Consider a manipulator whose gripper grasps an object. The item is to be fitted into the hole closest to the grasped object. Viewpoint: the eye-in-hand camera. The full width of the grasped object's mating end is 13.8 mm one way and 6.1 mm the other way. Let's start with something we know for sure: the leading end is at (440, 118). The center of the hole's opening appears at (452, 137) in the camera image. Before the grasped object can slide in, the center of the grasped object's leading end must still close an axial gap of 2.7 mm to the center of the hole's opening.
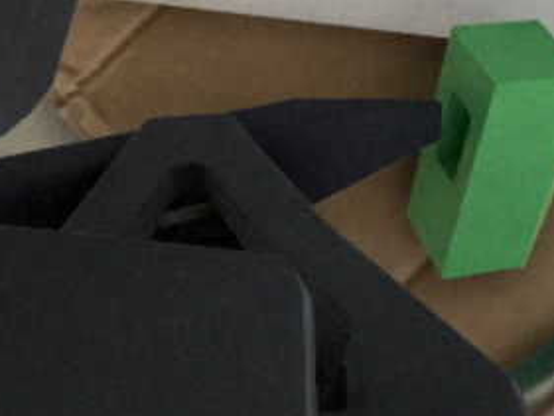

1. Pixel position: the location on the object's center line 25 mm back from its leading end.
(311, 150)

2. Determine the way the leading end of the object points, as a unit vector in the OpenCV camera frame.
[0.95, -0.21, 0.25]

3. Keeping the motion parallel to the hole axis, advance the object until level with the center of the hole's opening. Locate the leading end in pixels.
(454, 117)

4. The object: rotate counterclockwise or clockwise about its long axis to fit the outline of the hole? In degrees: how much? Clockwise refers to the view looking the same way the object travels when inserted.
6 degrees clockwise

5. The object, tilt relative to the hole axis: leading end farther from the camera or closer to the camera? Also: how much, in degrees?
4 degrees closer

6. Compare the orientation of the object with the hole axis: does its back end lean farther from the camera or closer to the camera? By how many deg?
4 degrees farther

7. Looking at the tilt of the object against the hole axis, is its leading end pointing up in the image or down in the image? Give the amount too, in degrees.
7 degrees up

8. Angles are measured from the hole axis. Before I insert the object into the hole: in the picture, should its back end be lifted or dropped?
Lifted

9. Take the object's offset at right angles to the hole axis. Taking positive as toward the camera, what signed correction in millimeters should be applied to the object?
-1.6 mm

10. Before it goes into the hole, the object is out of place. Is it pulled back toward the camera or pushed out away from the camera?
Pulled back

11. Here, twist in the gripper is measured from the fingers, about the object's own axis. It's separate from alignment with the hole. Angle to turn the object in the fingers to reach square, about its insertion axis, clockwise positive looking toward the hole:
+7°
